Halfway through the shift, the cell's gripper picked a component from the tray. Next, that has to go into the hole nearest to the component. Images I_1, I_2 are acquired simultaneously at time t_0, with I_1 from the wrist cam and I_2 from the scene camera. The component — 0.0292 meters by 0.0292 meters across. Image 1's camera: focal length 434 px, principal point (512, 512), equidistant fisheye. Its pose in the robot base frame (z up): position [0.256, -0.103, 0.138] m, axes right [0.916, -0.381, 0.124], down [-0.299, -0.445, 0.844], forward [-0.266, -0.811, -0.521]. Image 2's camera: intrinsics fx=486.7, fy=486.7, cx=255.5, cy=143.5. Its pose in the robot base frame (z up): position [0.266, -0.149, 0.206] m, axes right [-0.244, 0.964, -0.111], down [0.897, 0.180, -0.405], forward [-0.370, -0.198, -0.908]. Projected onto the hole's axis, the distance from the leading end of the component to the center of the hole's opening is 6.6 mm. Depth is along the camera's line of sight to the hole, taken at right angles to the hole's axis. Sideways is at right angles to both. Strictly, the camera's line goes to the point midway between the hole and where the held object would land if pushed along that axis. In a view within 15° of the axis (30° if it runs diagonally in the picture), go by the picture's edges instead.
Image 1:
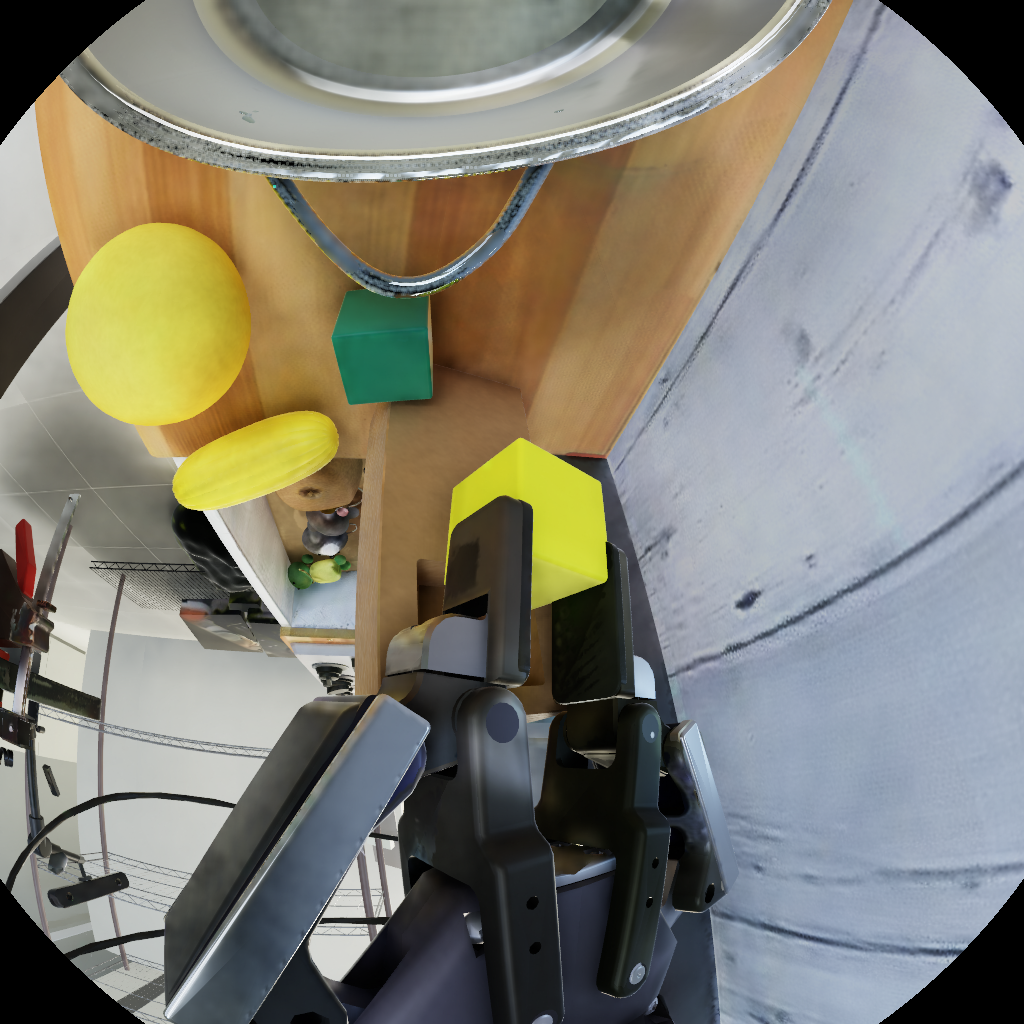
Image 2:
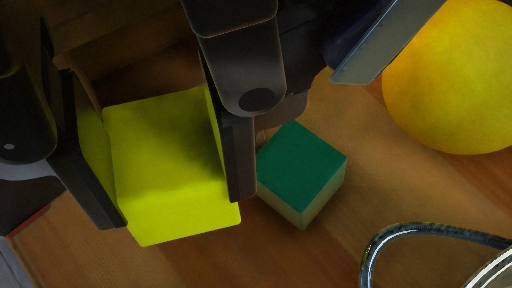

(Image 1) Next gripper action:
Tilt the component's tail end 13 degrees up in the image and 5 degrees towards the camera, pivoting on its leading end. Turn it 5 degrees counterclockwise, as seen from its tail end. Shift the component 12.6 mm down in the image and 14.7 mm towards the camera. Then slide it straight in.
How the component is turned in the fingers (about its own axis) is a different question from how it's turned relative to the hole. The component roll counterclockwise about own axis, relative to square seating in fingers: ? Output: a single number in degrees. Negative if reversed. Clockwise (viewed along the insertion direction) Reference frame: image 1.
1
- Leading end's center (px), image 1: (491, 550)
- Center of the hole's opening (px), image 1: (480, 623)
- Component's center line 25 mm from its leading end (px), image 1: (555, 516)
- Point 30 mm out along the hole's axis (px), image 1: (536, 579)
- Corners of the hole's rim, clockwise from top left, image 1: (416, 558), (528, 571), (545, 685), (421, 687)
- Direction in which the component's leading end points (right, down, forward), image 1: [-0.64, 0.38, 0.67]
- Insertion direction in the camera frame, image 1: [-0.45, 0.52, 0.73]
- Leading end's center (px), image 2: (167, 125)
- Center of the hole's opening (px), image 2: (146, 68)
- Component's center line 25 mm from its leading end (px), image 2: (180, 202)
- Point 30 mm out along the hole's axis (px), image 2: (190, 163)
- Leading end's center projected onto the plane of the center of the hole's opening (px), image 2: (159, 107)
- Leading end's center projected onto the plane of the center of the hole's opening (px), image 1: (482, 560)
